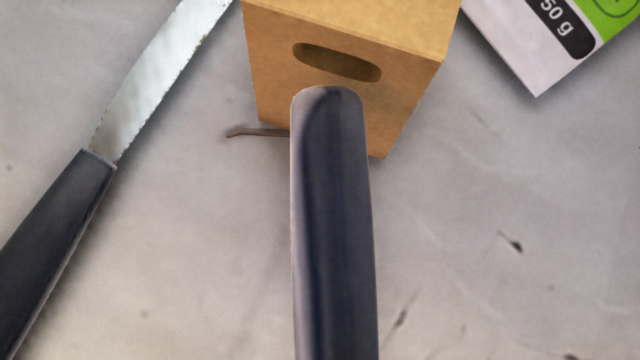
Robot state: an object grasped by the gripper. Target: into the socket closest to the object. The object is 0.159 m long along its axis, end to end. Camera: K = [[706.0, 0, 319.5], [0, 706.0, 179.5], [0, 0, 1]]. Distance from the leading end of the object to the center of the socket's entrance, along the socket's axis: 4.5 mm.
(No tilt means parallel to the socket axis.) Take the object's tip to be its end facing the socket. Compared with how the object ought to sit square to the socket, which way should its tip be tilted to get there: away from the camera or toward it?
Away from the camera
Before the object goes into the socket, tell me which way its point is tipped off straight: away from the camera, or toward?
Toward
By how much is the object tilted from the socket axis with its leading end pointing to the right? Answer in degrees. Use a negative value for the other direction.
-20
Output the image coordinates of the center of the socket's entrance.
(336,63)
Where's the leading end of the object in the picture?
(326,86)
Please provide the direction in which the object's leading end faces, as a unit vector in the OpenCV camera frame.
[-0.04, -1.00, 0.05]
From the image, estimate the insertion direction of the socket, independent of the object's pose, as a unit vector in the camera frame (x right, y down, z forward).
[0.30, -0.93, 0.20]
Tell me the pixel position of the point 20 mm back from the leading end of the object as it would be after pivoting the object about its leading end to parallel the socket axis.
(290,196)
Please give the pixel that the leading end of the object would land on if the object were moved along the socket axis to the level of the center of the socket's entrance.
(333,62)
